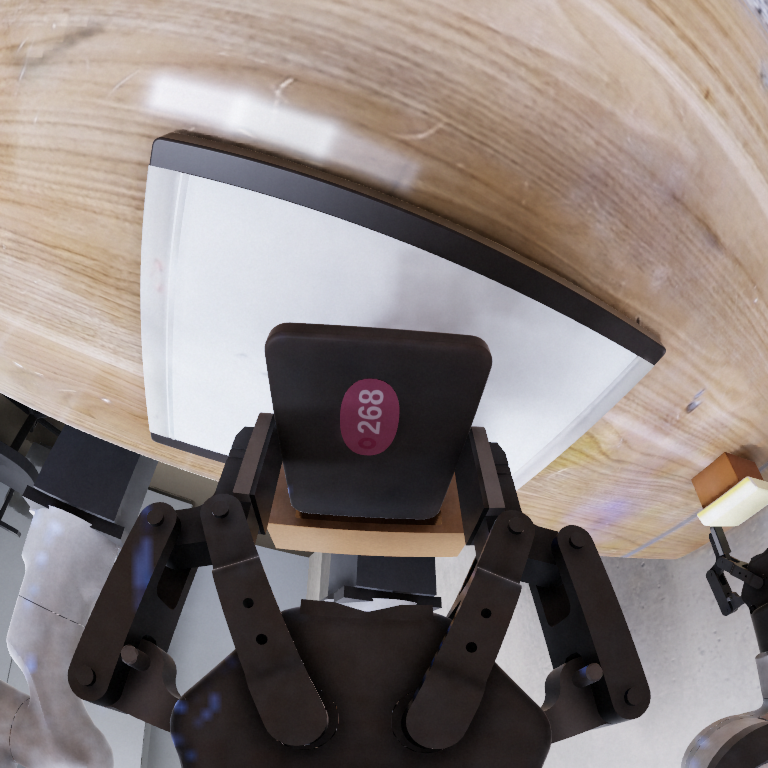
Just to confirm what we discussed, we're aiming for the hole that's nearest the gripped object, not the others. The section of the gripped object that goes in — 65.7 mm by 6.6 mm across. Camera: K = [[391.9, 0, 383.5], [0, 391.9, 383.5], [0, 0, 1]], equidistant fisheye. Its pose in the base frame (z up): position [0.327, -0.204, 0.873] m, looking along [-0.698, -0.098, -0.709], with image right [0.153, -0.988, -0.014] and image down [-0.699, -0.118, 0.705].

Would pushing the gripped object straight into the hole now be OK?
Not yet. Swing the gripped object's rear end 2.6° toward the viewer, pivoting on its leading end. Move the gripped object 1.9 mm to the right. Then guide it straight in.

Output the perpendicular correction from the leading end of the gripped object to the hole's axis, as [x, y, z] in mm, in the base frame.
[0.2, -1.9, 0.6]

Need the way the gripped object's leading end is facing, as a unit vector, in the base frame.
[-1.00, -0.08, 0.05]

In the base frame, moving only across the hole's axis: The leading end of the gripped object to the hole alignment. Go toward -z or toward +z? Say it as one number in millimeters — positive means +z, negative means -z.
0.6

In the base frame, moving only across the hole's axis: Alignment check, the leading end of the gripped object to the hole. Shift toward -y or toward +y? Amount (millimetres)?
-y, 1.9 mm

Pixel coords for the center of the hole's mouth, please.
(369, 515)

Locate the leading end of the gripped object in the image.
(365, 511)

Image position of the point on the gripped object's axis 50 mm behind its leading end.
(370, 443)

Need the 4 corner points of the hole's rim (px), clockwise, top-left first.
(297, 502), (441, 509), (442, 525), (294, 517)

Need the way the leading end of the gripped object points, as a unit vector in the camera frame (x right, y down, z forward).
[-0.08, 0.74, 0.67]

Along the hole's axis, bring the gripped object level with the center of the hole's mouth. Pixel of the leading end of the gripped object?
(364, 513)

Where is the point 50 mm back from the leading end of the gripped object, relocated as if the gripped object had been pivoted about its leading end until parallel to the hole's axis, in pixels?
(369, 448)
